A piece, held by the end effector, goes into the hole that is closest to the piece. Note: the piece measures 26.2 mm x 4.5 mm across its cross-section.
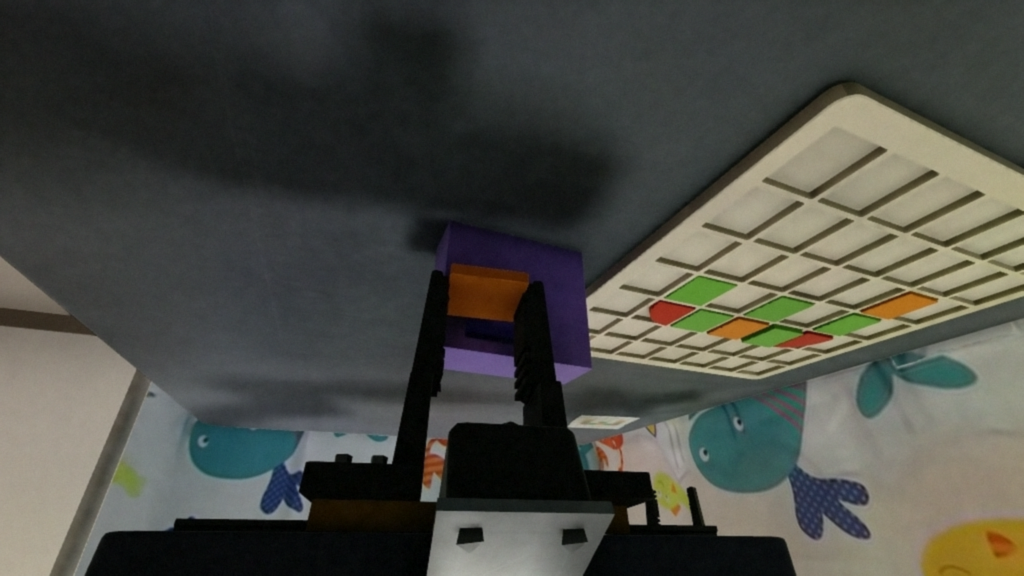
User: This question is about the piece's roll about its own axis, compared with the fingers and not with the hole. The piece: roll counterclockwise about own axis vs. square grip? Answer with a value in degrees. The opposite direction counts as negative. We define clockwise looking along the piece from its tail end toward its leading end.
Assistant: -1

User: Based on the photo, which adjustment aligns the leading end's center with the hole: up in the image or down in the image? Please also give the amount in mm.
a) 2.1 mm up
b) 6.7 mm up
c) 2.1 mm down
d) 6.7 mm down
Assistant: c

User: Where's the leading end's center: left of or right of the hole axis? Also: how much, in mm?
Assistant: 12.7 mm left

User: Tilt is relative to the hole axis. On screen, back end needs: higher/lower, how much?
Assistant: Lower, 6°

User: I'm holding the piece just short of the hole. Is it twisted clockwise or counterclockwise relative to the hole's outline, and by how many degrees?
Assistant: Clockwise, 2 degrees.

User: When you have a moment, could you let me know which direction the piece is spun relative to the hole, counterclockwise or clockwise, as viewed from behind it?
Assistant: Clockwise
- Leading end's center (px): [479, 313]
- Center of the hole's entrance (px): [502, 331]
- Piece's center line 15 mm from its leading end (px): [485, 291]
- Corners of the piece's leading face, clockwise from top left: [445, 304], [513, 312], [513, 322], [444, 315]
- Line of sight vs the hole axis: 31 deg
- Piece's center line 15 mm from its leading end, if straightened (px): [493, 296]
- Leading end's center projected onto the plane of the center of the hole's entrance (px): [472, 322]
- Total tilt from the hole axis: 13 deg
